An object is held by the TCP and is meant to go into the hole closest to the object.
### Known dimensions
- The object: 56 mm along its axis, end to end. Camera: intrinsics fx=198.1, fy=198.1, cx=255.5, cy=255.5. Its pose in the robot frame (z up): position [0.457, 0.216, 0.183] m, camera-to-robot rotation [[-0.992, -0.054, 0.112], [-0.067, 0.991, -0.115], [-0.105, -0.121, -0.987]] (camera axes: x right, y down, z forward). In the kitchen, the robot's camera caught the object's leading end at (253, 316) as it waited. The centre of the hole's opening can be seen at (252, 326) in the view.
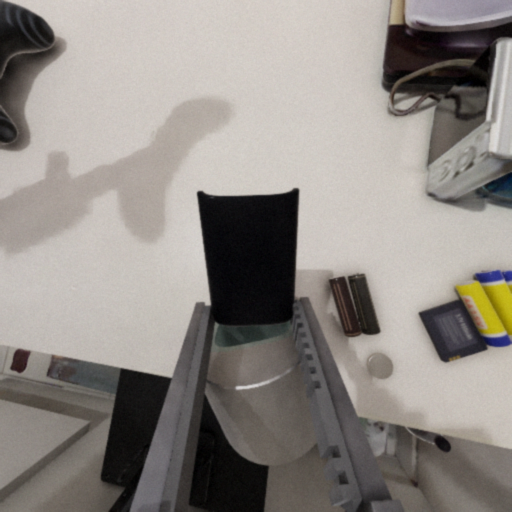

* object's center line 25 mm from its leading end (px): (251, 267)
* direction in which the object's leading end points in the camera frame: [0.03, 0.94, 0.34]
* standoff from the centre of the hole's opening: 1.1 cm
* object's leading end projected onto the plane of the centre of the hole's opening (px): (258, 335)
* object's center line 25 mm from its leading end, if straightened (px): (238, 268)
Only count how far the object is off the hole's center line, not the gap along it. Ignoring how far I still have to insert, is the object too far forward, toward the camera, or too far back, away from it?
It's too far forward.
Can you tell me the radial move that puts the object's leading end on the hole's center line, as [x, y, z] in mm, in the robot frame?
[4.3, -2.3, -6.6]
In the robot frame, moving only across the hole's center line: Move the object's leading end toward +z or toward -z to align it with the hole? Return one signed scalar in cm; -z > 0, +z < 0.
0.7
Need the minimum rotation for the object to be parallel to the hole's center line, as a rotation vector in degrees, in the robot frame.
[-1, 6, 11]
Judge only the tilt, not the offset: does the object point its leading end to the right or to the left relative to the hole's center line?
left
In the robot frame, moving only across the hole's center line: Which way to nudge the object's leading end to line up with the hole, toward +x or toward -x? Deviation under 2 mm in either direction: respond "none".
+x
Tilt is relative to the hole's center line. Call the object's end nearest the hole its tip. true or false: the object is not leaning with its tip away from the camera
false
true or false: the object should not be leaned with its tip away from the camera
true
